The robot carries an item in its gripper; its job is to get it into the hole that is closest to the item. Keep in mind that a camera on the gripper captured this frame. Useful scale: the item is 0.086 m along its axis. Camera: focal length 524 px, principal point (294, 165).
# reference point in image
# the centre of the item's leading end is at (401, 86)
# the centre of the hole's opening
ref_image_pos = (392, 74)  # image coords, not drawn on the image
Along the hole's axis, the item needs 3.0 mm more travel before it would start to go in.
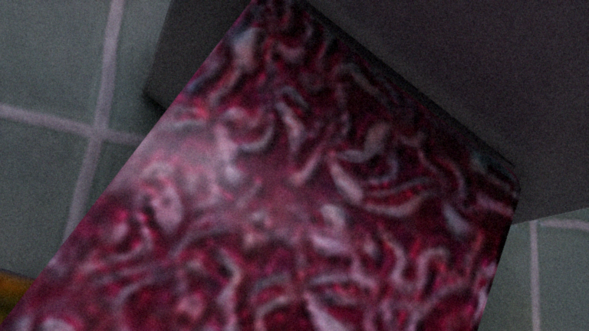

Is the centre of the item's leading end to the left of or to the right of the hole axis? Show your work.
Leading end at (401, 86), hole at (392, 74)
Gap along the axis ≈ 3.0 mm
Pushed straight in, it lands at (407, 74)
Its miss has a component of 13.8 px to the right
Scale that way ≈ 5.77 px/mm
Offset = 13.8 / 5.77 = 2.4 mm
So: right
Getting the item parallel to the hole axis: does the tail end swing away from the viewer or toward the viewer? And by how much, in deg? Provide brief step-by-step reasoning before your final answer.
If it were straight, the item would be seen about 51° from end-on
It's seen about 50° from end-on
Its tail end leans 51 - 50 = 1° toward the viewer, so its leading end points away from the viewer
So: 1° away
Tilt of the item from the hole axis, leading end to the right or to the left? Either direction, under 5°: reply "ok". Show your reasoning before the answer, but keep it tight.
Leading end at (401, 86)
30 mm back along its center line: (327, 233)
If it were straight, that would be at (324, 233)
The difference has a component of 2.3 px to the right
At about 6.97 px/mm, that's 2.3 / 6.97 = 0.3 mm
Its tail end leans asin(0.3 / 30) = 1° that way, so its leading end points to the left
So: ok
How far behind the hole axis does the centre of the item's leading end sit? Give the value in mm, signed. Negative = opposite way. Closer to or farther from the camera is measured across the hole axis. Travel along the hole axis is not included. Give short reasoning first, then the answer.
Leading end at (401, 86), hole at (392, 74)
Gap along the axis ≈ 3.0 mm
Pushed straight in, it lands at (407, 74)
Its miss has a component of 6.5 px toward the viewer
Scale that way ≈ 3.79 px/mm
Offset = 6.5 / 3.79 = 1.7 mm
So: -1.7
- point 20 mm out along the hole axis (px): (344, 161)
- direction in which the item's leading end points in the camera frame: [0.45, -0.77, 0.46]
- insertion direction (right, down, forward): [0.46, -0.77, 0.44]
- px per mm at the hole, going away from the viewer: 3.7
